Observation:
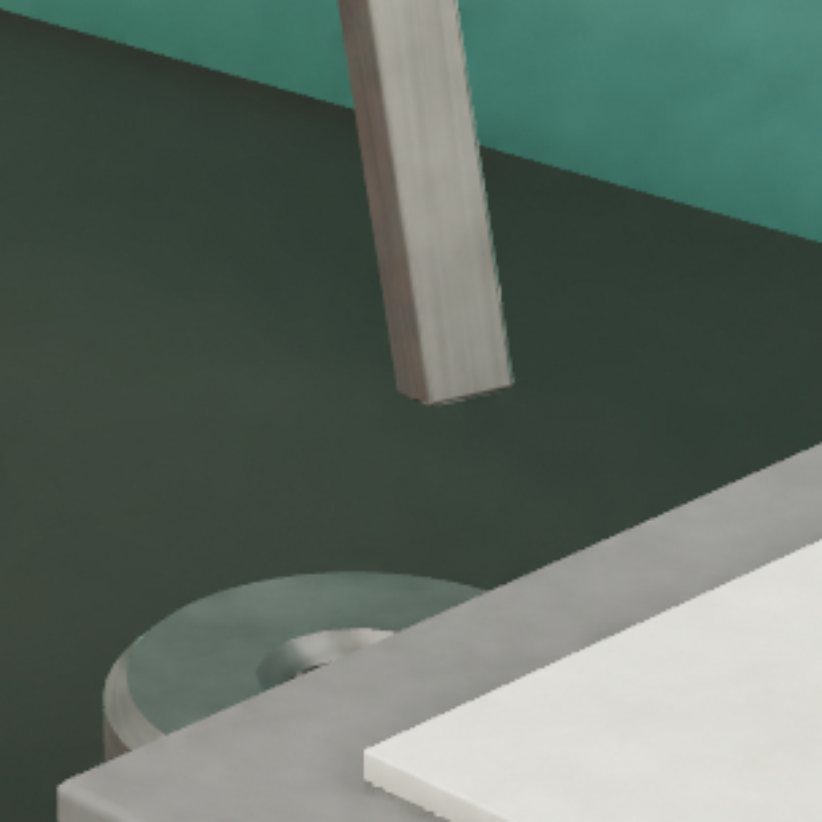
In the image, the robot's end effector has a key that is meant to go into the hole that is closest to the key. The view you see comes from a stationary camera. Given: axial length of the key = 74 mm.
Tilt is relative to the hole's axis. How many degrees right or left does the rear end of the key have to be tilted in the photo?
9° right.
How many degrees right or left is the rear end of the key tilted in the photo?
9° left.
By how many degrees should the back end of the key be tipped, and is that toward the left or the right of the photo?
9°, toward the right.
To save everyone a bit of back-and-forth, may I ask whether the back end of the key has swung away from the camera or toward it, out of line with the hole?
Away
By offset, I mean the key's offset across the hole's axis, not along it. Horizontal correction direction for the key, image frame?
left
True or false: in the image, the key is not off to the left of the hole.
True
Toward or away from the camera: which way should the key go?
Toward the camera
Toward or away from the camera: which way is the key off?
Away from the camera
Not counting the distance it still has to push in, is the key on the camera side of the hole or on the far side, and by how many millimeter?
On the far side, 1.5 mm.
